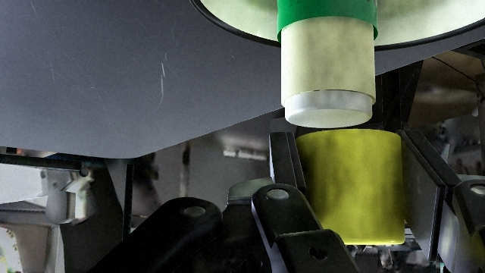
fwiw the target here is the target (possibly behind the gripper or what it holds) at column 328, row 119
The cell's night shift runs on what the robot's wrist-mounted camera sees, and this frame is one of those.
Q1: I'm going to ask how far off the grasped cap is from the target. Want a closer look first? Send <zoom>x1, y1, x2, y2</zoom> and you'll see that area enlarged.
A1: <zoom>230, 23, 480, 273</zoom>
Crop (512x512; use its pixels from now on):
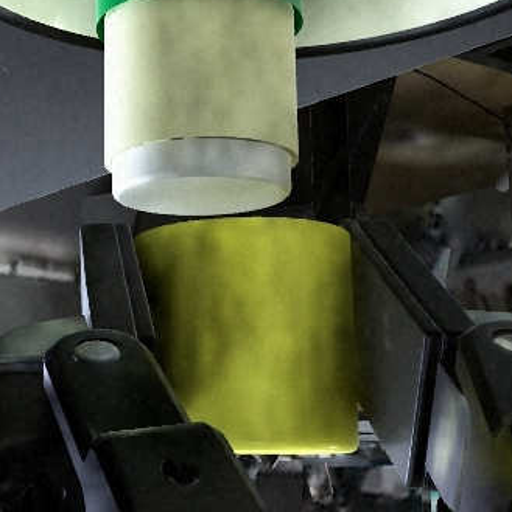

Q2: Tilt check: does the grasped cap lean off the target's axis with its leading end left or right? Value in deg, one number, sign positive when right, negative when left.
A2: -1

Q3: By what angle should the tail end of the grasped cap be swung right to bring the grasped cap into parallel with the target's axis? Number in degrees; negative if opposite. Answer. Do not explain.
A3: -1

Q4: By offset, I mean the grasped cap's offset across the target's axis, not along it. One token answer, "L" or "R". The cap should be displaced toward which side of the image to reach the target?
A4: L

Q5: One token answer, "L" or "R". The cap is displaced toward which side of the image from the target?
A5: R

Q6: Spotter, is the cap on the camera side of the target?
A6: No

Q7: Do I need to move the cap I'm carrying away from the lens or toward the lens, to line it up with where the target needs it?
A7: I need to move it toward the lens.
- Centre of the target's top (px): (200, 197)
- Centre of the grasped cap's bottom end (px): (239, 239)
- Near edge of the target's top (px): (199, 175)
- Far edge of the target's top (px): (202, 217)
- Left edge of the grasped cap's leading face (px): (132, 242)
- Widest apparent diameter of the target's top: 178 px
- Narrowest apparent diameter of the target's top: 41 px
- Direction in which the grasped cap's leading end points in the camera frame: [0.01, -0.98, 0.20]
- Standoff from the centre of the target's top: 5 mm
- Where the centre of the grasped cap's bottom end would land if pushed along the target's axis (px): (238, 203)
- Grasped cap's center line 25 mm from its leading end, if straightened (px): (242, 417)
